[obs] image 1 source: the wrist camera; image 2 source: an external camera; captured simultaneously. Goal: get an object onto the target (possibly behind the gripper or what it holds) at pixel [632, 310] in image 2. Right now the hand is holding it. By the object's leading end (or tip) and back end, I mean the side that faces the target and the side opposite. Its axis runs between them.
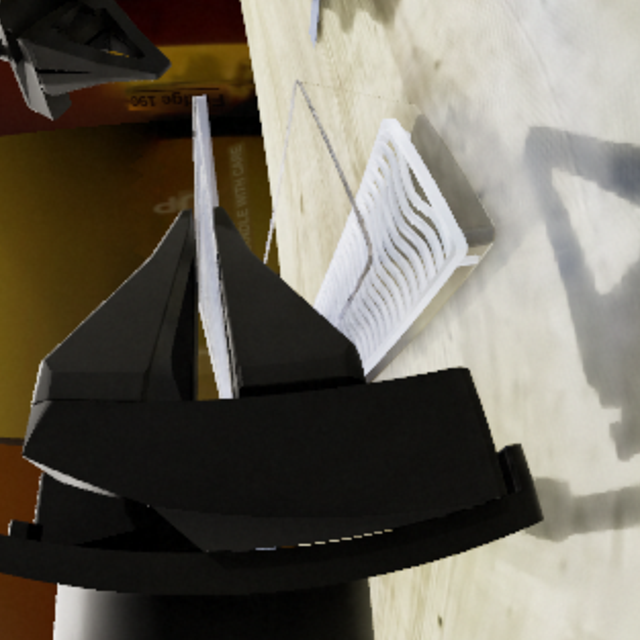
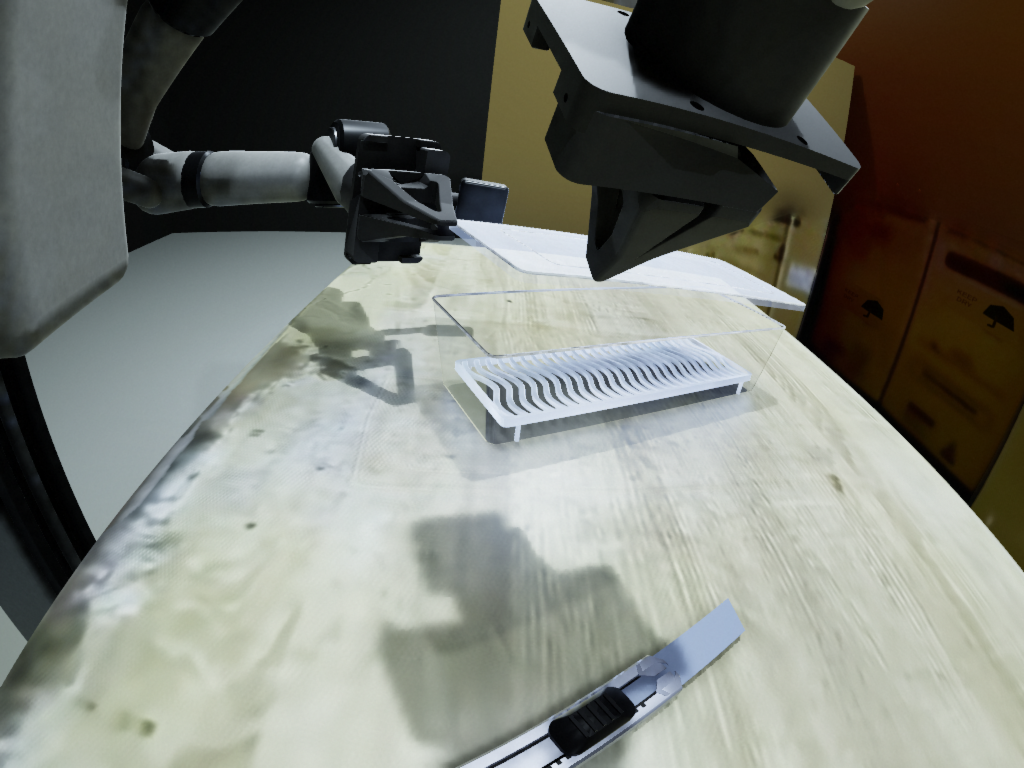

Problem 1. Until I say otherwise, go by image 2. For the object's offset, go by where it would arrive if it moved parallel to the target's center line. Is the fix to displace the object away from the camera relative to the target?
No
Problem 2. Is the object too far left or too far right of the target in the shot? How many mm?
Right, 10 mm
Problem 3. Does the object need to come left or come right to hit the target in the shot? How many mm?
Left, 10 mm
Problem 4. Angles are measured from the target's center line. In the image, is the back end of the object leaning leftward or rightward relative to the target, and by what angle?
Rightward, 6°
